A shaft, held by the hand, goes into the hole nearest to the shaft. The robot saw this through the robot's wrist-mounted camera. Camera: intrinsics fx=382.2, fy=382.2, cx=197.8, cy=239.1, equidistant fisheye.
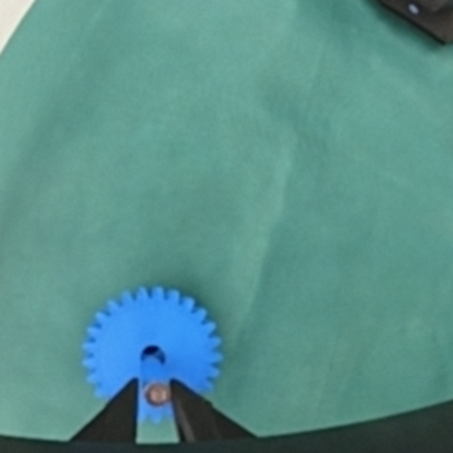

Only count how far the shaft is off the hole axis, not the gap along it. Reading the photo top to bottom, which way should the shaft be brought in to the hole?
Toward the top
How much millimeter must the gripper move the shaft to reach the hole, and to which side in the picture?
1.9 mm to the right
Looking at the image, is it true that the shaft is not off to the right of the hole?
Yes
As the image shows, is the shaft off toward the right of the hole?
No
